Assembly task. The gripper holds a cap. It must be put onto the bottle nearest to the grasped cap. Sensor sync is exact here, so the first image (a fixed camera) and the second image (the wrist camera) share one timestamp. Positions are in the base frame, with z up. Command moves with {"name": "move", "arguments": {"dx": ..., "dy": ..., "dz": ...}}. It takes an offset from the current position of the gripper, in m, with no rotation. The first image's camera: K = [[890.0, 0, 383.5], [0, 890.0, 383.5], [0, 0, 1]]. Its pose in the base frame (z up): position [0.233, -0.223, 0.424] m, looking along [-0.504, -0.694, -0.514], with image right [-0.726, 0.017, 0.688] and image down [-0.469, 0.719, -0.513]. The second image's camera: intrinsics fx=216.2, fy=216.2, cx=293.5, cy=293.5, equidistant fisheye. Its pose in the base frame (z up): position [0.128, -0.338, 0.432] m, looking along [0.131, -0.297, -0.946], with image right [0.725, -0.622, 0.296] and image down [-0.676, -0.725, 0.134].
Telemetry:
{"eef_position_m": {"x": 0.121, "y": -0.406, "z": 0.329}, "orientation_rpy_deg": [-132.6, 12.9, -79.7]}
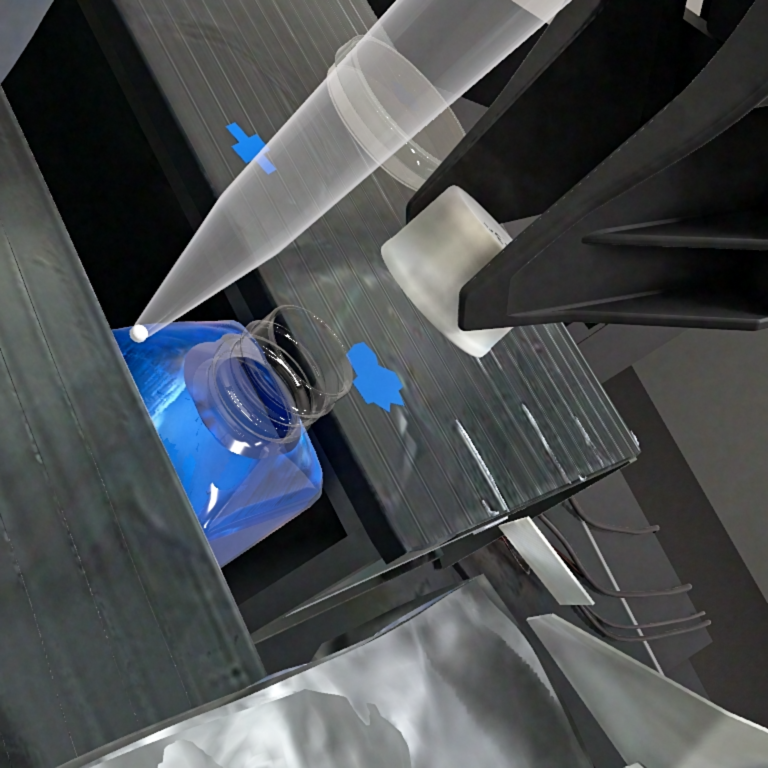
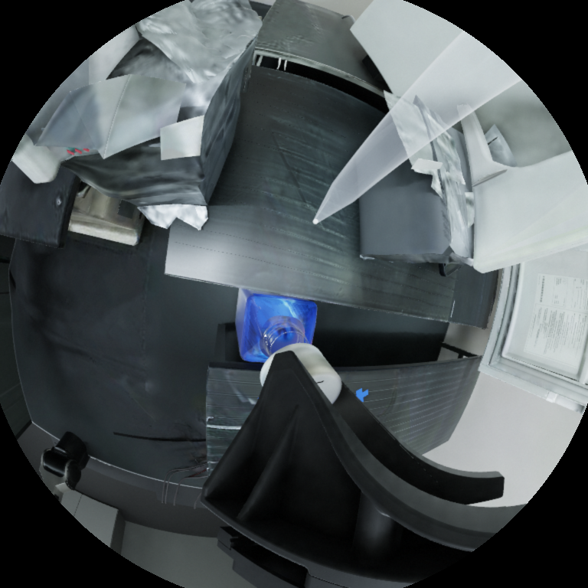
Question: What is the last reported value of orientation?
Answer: [-132.6, 12.9, -79.7]
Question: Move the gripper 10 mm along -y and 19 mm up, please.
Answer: {"name": "move", "arguments": {"dx": 0.000, "dy": -0.010, "dz": 0.019}}
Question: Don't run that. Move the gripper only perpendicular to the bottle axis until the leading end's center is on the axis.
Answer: {"name": "move", "arguments": {"dx": 0.005, "dy": -0.012, "dz": 0.000}}
